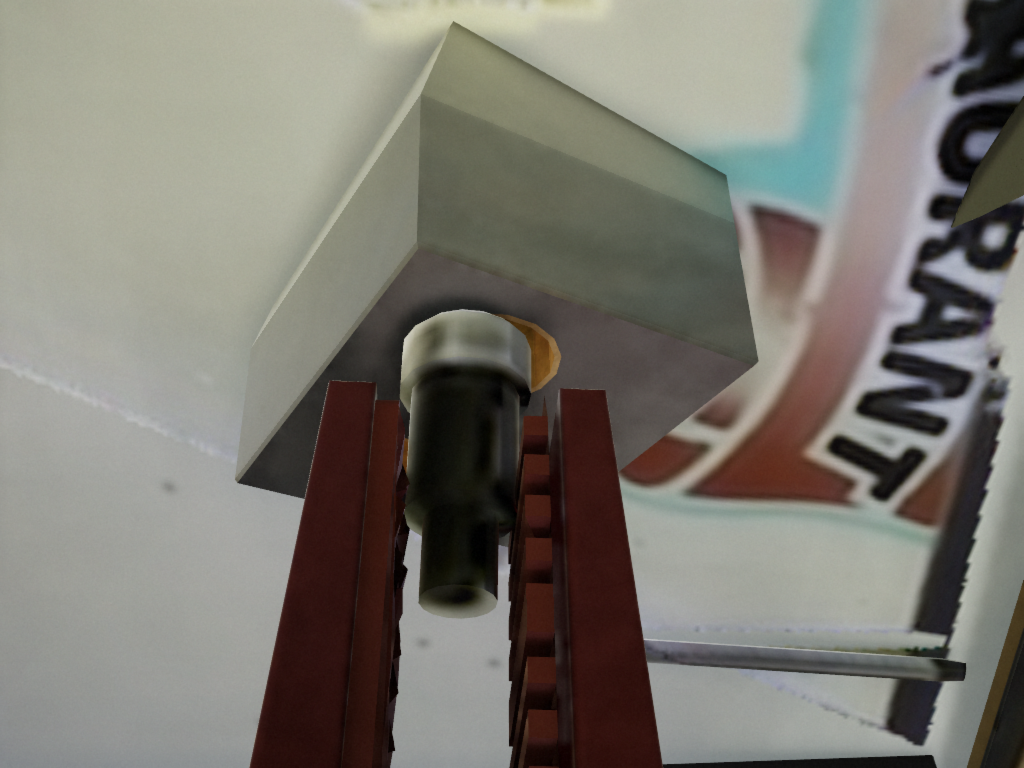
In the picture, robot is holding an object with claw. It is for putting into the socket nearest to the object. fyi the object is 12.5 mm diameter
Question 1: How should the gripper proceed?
Move the object 2 mm to the right and 7 mm further from the camera. Then guide it straight in.
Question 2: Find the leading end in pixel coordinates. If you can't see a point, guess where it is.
[467, 343]
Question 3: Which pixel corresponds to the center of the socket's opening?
[482, 360]
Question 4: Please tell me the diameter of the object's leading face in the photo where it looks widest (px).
126 px
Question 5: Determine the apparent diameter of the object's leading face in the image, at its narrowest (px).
77 px
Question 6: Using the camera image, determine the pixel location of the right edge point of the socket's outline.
[554, 360]
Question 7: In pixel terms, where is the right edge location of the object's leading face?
[531, 344]
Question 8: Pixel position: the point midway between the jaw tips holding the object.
[463, 472]
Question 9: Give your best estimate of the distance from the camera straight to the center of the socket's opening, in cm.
12.4 cm
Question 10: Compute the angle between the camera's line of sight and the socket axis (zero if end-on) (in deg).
55 degrees
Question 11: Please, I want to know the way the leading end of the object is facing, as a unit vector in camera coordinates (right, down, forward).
[0.01, -0.81, 0.58]
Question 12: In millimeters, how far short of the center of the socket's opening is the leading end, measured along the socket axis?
3 mm
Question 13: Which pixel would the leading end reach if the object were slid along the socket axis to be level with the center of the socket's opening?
[467, 320]
